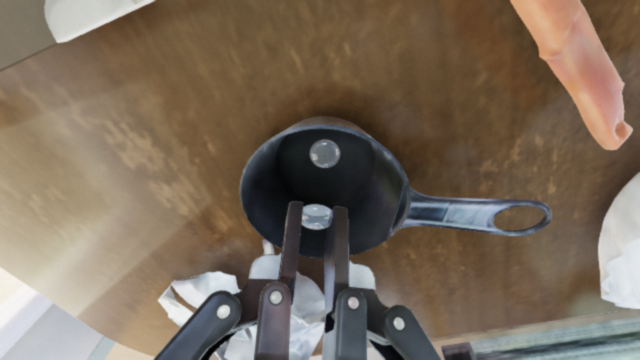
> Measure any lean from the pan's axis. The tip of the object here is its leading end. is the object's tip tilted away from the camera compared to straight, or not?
no
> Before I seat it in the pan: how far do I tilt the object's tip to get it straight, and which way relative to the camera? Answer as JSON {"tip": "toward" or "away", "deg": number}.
{"tip": "away", "deg": 24}
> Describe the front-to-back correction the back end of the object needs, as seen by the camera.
Leaning toward the camera
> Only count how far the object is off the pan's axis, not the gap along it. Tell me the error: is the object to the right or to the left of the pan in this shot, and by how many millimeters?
To the left, 3.6 millimeters
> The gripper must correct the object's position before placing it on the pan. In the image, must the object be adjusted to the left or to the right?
To the right
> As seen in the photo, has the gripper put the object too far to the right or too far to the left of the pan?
It has put it too far to the left.
